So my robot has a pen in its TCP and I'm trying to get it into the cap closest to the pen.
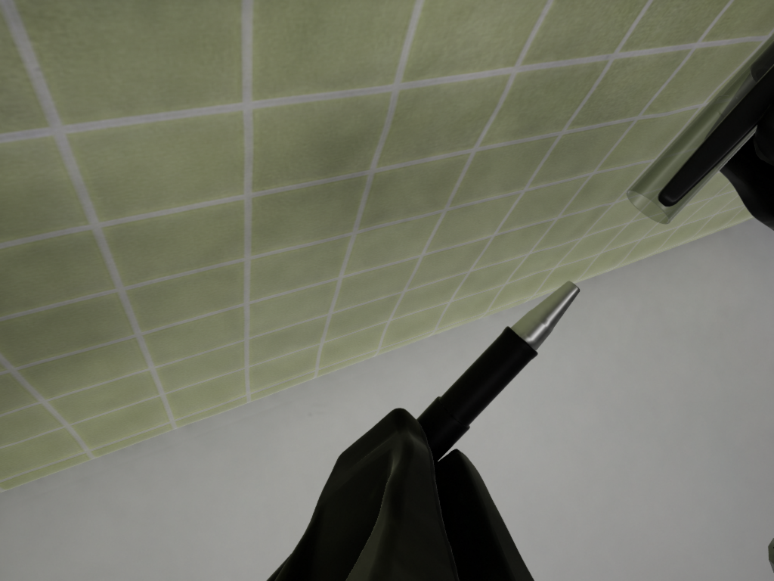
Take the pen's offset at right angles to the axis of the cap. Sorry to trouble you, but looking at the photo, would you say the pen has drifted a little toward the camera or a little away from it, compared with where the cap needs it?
away
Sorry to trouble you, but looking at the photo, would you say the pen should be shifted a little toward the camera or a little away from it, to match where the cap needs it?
toward
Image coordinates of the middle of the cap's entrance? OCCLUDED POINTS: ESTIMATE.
(647, 207)
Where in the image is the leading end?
(574, 285)
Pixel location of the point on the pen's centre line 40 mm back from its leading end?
(443, 422)
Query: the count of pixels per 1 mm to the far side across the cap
1.6
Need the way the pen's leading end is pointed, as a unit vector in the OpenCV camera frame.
[0.67, -0.74, -0.11]
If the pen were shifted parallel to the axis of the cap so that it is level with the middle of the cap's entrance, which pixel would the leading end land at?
(639, 215)
